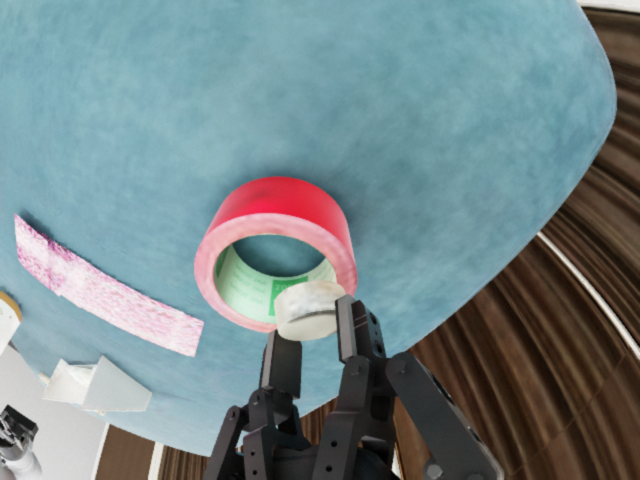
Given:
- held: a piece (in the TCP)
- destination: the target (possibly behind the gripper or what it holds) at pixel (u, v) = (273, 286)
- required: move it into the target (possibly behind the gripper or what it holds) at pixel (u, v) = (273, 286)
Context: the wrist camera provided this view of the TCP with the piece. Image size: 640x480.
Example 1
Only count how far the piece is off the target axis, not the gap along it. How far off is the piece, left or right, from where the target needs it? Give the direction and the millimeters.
21.1 mm right

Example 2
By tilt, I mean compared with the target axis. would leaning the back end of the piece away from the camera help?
no

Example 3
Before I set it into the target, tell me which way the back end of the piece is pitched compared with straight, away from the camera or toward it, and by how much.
Away from the camera by 14.0°

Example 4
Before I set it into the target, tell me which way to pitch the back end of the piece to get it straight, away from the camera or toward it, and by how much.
Toward the camera by 14.0°

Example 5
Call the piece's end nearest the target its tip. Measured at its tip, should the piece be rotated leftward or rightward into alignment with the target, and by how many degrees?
Rightward, 11.9°

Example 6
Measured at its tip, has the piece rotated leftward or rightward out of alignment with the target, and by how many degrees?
Leftward, 11.9°

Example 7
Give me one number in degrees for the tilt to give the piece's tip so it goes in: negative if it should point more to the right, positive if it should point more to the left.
-11.9°
